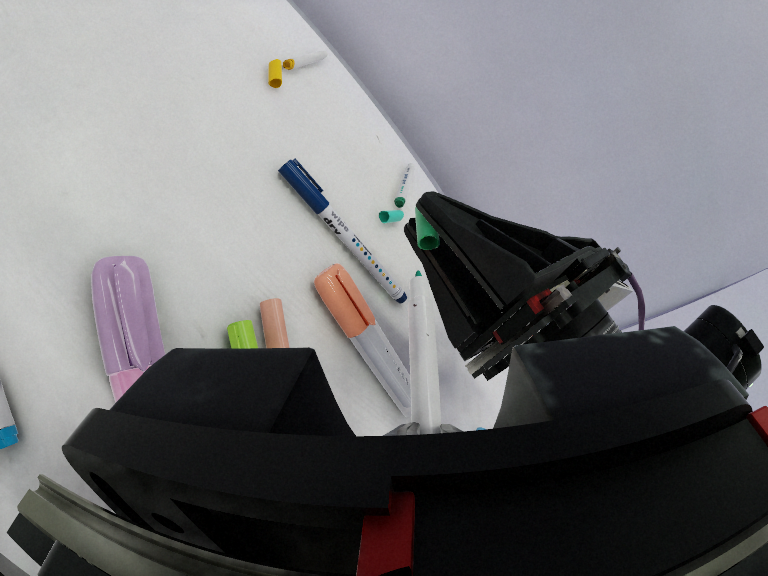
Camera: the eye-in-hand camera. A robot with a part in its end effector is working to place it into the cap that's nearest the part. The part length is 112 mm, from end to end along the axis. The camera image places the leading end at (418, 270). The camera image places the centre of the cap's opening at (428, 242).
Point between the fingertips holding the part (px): (425, 422)
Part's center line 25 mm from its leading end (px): (421, 315)
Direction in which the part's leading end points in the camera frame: [0.00, -0.84, 0.54]
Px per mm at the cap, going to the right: 1.8
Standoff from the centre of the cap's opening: 20.8 mm

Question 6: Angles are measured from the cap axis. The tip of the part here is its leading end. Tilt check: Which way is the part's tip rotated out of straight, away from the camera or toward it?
The tip is rotated 6° toward the camera.

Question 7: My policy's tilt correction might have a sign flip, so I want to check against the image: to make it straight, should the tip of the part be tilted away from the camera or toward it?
The tip should be tilted away from the camera.

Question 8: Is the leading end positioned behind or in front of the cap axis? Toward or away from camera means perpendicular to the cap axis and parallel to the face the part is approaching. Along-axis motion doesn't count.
In front

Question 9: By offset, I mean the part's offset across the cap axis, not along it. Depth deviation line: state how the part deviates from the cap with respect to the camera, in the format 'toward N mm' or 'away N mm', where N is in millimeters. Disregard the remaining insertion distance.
toward 2.0 mm

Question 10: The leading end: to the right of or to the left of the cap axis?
Left

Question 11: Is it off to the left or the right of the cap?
left
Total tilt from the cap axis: 6°
